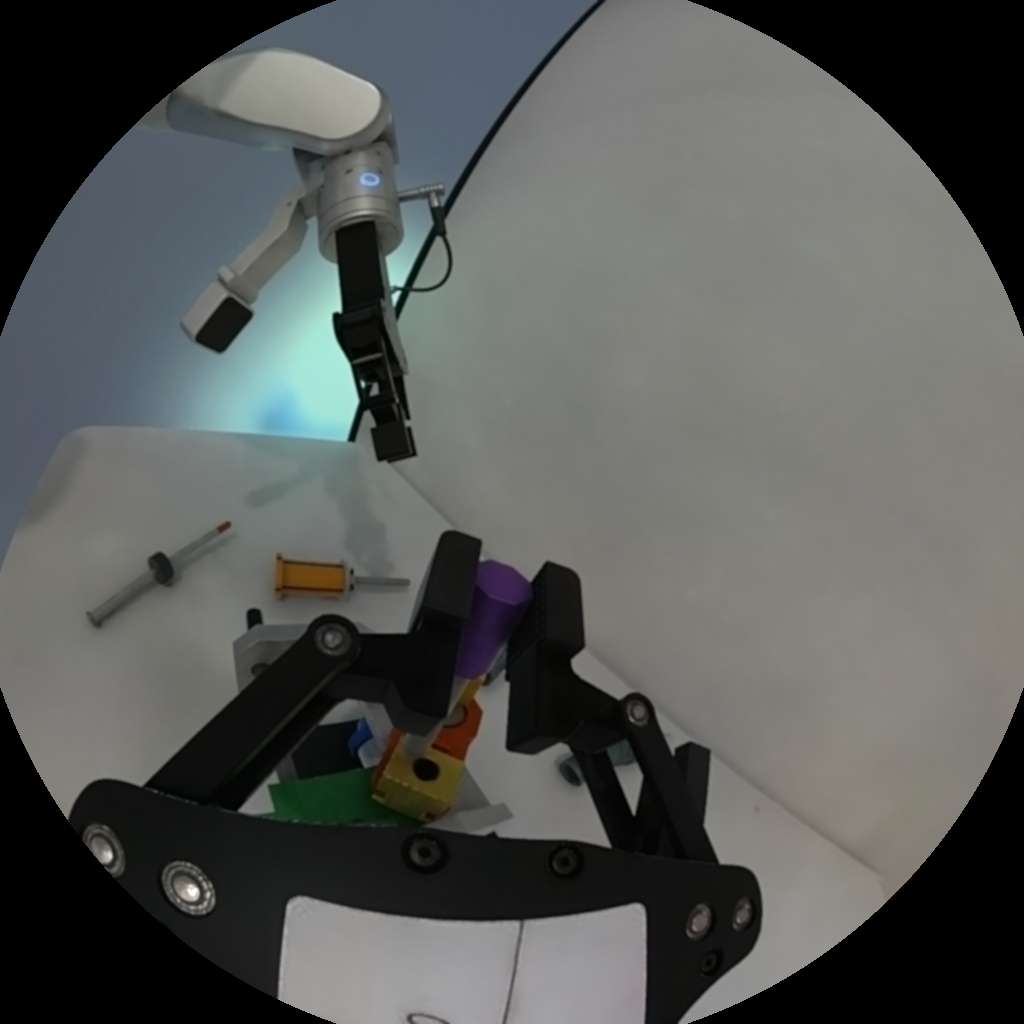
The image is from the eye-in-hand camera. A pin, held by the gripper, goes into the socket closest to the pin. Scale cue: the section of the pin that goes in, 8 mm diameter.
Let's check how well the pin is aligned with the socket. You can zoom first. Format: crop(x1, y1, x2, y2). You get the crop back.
crop(350, 690, 460, 800)
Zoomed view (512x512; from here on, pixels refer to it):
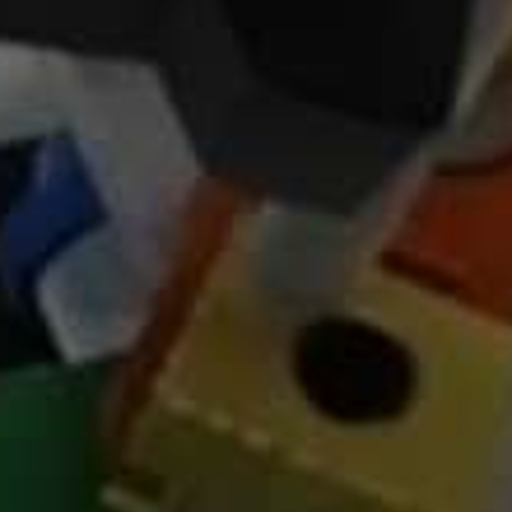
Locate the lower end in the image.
(288, 291)
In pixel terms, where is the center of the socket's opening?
(354, 368)
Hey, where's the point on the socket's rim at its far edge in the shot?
(379, 325)
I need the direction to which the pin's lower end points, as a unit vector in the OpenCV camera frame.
[-0.40, 0.84, 0.36]
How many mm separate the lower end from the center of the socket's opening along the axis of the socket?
4.8 mm
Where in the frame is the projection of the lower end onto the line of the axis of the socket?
(371, 343)
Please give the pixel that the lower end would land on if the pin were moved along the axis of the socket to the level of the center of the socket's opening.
(273, 318)
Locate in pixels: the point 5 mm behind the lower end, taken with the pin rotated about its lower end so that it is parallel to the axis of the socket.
(304, 261)
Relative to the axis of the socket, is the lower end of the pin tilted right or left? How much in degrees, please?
right, 0.3 degrees
